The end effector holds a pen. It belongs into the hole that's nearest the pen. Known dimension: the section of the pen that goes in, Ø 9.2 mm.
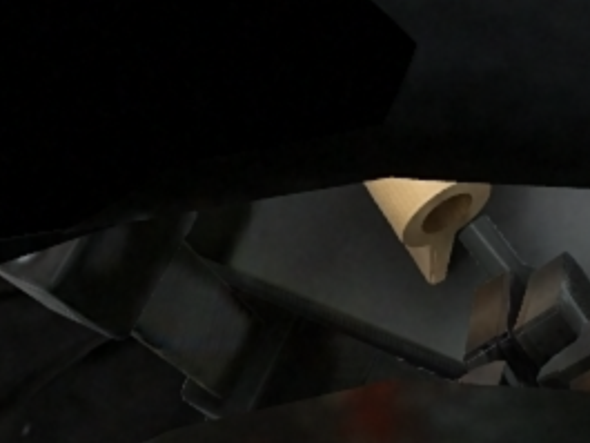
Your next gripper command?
Swing the pen's back end 13 degrees closer to the camera, pivoting on its leading end. Move the pen 2.2 mm left and 3.2 mm closer to the camera. Then push it straight in.
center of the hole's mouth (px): (447, 213)
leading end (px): (472, 225)
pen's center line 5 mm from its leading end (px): (490, 249)
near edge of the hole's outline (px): (440, 203)
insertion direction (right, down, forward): [-0.51, -0.67, 0.54]
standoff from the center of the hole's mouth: 3.1 mm
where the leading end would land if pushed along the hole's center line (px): (462, 211)
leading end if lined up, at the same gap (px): (457, 227)
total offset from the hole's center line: 3.9 mm
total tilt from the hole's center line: 13 degrees
